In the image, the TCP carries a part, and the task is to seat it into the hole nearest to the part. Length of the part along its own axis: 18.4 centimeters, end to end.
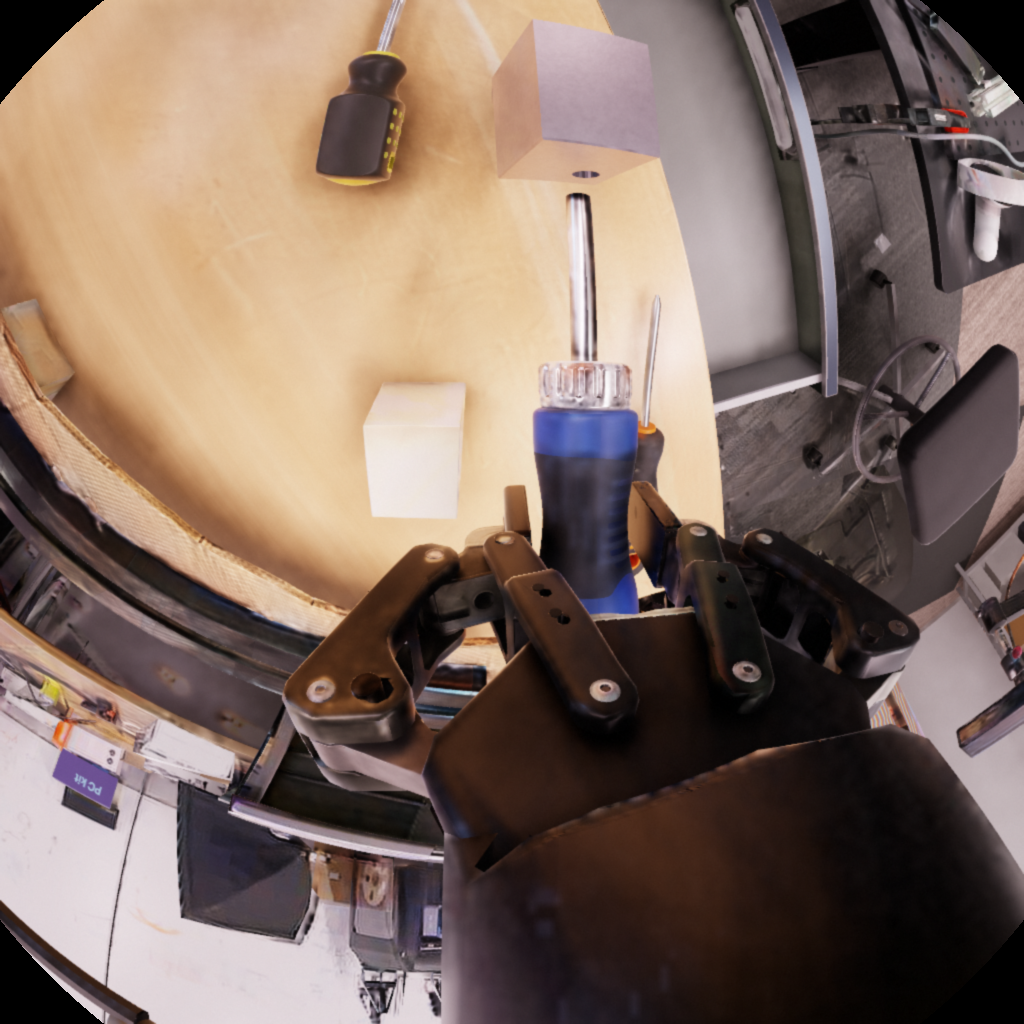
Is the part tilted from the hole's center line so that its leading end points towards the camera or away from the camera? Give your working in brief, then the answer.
If it were straight, the part would be seen about 77° from end-on
It's seen about 66° from end-on
Its rear end leans 77 - 66 = 11° towards the camera, so its leading end points away from the camera
=> Away

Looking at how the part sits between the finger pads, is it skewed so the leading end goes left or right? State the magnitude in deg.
0°

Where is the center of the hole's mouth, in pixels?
[585, 174]

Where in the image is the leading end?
[578, 197]

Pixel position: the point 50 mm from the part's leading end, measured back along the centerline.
[583, 342]

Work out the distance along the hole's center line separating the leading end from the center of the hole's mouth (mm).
8.8 mm

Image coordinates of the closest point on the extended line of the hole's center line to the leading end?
[587, 198]

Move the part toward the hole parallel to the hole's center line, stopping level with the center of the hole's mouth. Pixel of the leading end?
[576, 172]
